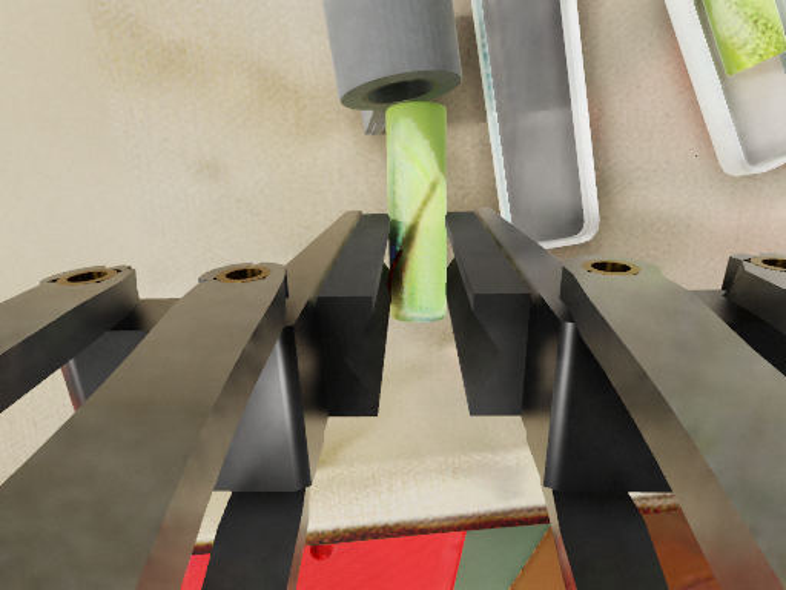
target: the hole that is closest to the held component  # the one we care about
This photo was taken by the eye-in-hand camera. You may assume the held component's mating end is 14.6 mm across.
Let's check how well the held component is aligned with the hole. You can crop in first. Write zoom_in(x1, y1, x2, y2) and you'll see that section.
zoom_in(270, 0, 630, 360)
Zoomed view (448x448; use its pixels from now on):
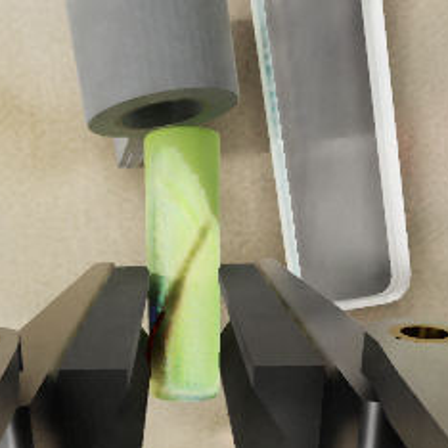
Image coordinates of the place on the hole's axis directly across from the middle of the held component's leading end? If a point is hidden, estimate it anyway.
[165, 132]
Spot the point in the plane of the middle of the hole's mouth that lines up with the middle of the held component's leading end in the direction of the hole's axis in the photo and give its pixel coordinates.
[179, 118]
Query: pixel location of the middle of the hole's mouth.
[162, 115]
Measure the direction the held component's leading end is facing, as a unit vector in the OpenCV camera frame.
[-0.02, -0.99, -0.15]
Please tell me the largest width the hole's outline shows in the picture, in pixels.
86 px
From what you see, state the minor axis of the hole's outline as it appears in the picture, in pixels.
23 px
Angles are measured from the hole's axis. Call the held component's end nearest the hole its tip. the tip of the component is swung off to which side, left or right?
right
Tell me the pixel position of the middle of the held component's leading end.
[181, 135]
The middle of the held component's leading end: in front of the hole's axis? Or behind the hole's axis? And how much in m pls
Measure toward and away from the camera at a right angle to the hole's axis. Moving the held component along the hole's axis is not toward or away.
behind, 0.0048 m
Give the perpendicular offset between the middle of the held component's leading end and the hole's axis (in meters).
0.0057 m
